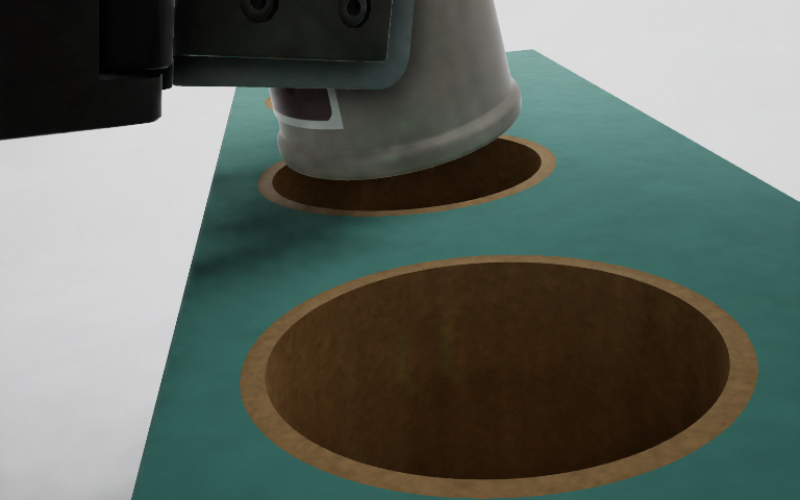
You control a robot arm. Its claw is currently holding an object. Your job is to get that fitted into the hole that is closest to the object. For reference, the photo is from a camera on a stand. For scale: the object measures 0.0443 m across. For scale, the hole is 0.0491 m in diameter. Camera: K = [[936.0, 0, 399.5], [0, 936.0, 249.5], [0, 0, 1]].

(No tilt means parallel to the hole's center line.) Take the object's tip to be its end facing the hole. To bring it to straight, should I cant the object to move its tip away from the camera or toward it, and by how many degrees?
Tip toward the camera, 7°

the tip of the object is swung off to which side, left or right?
right

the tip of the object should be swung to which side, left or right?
left
